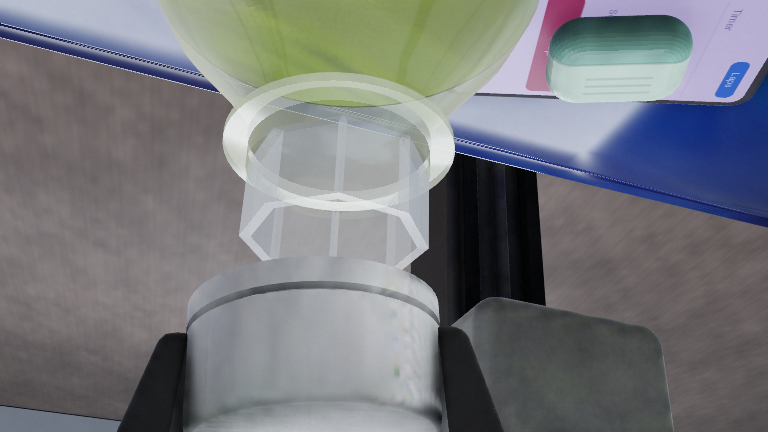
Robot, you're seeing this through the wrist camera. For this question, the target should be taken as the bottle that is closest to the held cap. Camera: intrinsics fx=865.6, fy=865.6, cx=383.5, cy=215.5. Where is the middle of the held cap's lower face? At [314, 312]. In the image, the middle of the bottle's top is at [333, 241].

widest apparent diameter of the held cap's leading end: 250 px
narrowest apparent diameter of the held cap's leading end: 100 px
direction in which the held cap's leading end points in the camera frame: [-0.04, -0.87, 0.49]
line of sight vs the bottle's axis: 62 deg
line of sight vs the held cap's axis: 67 deg
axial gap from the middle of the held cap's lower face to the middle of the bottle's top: 10.2 mm
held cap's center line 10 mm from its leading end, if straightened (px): [308, 389]
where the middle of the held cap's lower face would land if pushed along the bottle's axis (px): [319, 240]
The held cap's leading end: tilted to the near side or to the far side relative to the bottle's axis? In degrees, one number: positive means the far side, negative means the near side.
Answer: 0
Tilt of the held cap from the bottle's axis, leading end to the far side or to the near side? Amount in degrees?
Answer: 0 deg
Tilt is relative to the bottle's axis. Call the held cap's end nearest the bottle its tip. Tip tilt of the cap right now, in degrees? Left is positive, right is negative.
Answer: +4°
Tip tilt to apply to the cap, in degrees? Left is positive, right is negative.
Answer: -4°
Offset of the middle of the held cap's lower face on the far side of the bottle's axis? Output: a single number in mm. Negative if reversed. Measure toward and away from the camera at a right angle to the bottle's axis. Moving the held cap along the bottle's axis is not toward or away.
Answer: 0.0
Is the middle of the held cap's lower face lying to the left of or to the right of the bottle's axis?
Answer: left
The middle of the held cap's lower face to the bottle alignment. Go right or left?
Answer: right
